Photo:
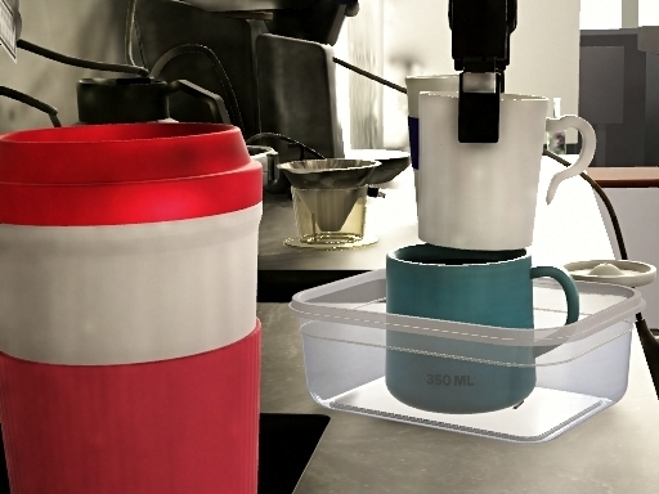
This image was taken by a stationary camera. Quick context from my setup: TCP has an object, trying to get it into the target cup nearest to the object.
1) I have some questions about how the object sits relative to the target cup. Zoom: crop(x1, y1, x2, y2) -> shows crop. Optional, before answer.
crop(360, 40, 620, 300)
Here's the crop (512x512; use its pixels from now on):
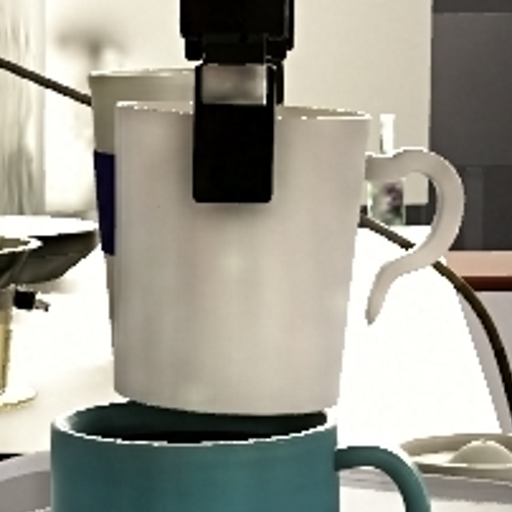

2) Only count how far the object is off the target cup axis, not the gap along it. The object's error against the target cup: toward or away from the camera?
Away

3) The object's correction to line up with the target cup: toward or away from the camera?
Toward

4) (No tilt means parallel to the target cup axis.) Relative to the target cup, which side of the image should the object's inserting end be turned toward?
Right

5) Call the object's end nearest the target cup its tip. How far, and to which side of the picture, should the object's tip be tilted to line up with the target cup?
4.1° to the right
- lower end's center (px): [225, 395]
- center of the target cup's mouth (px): [193, 419]
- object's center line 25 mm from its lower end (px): [230, 310]
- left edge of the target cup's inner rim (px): [61, 420]
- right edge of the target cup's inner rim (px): [326, 417]
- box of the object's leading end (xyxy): [113, 377, 338, 415]
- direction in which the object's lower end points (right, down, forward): [-0.04, 0.98, 0.17]
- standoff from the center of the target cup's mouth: 4.3 mm
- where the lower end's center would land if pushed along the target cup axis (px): [225, 410]
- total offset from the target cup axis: 16.9 mm
